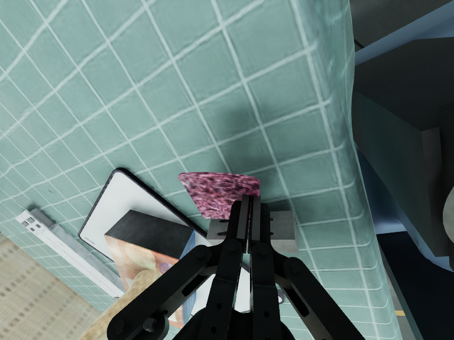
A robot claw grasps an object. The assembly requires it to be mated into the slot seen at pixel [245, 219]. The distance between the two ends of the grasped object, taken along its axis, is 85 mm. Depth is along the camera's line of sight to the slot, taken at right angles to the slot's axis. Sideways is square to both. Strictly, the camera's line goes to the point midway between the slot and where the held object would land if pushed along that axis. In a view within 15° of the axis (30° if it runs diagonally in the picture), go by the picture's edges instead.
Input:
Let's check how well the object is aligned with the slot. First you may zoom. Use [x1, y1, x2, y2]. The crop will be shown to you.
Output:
[140, 110, 320, 290]
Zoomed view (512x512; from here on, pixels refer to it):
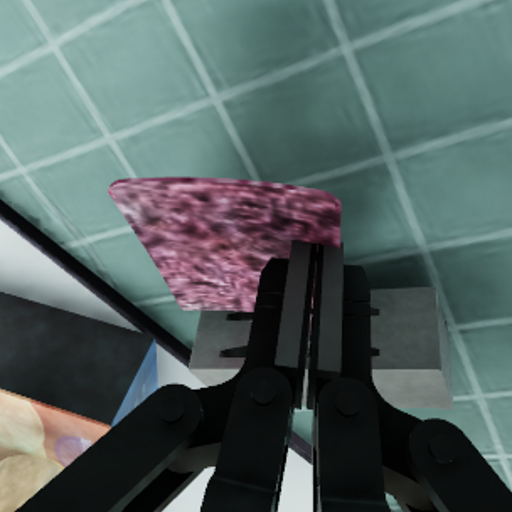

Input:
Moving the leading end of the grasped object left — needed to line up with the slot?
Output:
no

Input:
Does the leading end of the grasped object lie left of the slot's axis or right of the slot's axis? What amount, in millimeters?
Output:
left, 12.4 mm

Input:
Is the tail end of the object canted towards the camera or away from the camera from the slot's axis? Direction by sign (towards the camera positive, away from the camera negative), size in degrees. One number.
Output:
15

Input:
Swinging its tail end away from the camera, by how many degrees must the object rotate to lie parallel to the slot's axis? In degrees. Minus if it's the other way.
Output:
15

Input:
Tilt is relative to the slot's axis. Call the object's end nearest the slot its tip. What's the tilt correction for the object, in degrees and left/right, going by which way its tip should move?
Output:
8° right

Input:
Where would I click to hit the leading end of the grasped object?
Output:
(258, 314)

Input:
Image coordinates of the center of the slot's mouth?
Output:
(299, 311)

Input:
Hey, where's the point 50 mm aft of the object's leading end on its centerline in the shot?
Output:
(239, 252)

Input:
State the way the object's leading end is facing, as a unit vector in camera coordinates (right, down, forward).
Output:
[0.12, 0.56, 0.82]

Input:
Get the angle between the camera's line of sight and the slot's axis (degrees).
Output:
33 degrees

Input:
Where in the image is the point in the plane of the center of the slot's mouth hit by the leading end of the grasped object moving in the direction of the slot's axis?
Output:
(265, 322)

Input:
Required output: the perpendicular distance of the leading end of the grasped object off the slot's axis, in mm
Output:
13.2 mm
